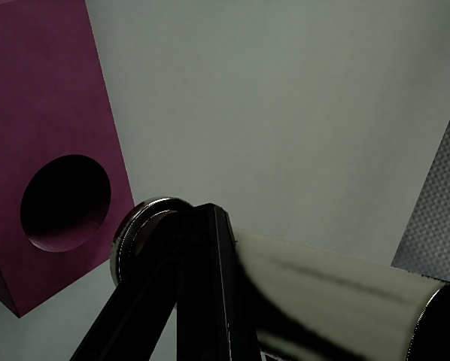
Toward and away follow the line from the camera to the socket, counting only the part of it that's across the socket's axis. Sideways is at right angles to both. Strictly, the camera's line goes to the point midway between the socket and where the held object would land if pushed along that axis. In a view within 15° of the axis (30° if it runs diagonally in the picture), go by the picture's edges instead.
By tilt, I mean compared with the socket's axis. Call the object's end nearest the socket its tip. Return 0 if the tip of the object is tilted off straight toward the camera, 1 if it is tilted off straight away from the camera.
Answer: 1
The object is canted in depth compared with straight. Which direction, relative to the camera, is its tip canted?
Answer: Away from the camera
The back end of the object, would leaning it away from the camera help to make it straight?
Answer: Yes
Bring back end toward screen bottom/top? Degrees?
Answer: Toward screen bottom, 5°
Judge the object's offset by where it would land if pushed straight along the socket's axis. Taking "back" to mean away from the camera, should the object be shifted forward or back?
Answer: forward
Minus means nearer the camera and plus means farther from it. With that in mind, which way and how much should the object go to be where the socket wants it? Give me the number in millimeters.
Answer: -3 mm
